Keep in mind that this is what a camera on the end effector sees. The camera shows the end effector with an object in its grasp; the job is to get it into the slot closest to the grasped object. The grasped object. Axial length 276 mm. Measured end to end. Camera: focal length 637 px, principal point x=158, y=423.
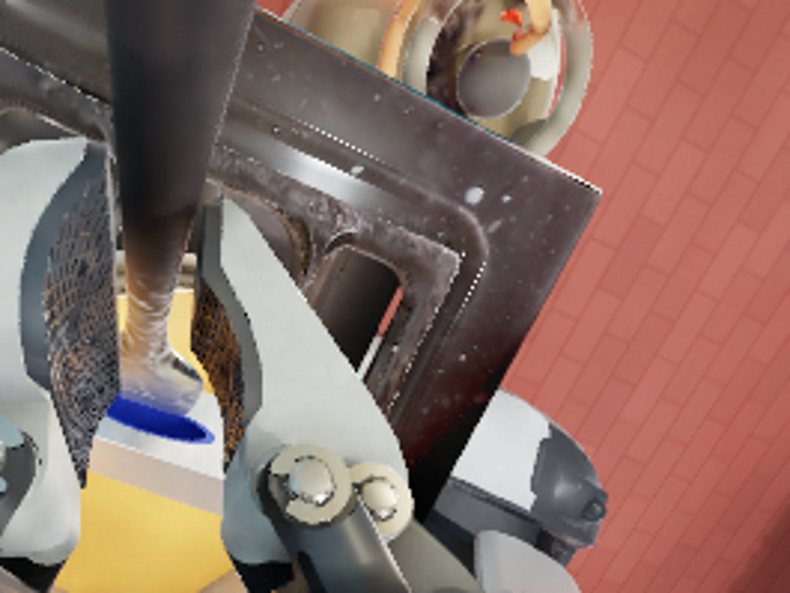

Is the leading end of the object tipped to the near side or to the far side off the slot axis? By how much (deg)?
8° to the far side
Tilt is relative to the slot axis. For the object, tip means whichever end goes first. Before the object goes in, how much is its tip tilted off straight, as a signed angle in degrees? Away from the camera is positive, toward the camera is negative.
+8°
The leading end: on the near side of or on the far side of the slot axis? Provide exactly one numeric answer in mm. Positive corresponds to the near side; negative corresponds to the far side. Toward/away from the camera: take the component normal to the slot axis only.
-4.4
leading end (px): x=139, y=403
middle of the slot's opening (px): x=150, y=417
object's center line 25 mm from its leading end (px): x=141, y=386
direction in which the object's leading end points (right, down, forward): [-0.05, 0.20, 0.98]
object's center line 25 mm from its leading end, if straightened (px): x=144, y=376
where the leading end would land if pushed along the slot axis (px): x=139, y=404
